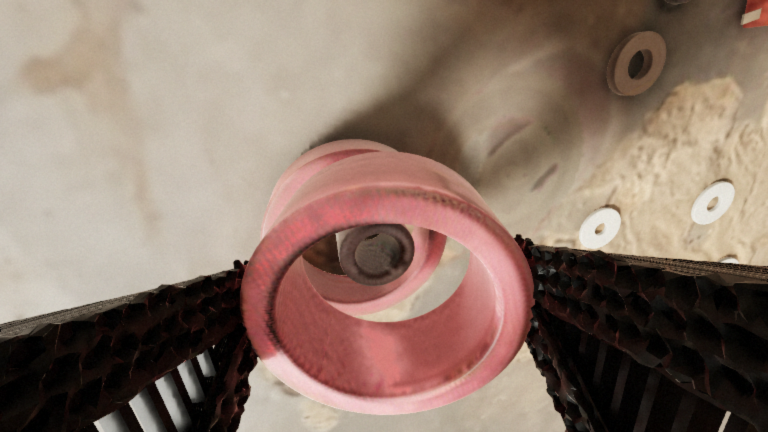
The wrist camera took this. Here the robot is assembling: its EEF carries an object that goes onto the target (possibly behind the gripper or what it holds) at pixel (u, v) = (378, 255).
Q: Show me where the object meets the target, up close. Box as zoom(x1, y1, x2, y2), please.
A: zoom(240, 80, 560, 400)
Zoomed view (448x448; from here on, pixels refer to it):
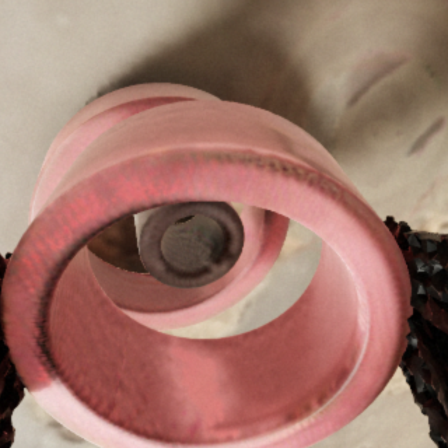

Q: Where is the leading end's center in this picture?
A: (204, 249)

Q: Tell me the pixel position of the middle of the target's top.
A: (193, 245)

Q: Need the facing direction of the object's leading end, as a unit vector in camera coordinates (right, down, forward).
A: [-0.01, -0.43, 0.90]

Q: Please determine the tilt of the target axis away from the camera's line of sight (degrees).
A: 33°

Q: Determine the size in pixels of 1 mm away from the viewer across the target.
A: 3.3

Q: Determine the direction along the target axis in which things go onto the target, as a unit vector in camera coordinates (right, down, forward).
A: [-0.20, -0.40, 0.90]

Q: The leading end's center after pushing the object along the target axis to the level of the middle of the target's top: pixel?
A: (195, 226)

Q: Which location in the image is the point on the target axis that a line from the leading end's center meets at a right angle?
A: (202, 269)

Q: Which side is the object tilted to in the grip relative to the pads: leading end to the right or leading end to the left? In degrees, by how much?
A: 0°

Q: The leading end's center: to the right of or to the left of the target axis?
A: Right

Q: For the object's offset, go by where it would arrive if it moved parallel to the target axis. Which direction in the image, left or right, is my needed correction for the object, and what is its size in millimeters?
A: Left, 2.2 mm

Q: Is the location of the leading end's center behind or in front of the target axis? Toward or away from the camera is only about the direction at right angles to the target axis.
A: In front

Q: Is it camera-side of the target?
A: Yes.

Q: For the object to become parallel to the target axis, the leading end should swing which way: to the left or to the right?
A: Left

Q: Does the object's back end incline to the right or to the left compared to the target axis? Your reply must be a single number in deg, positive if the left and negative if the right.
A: 11
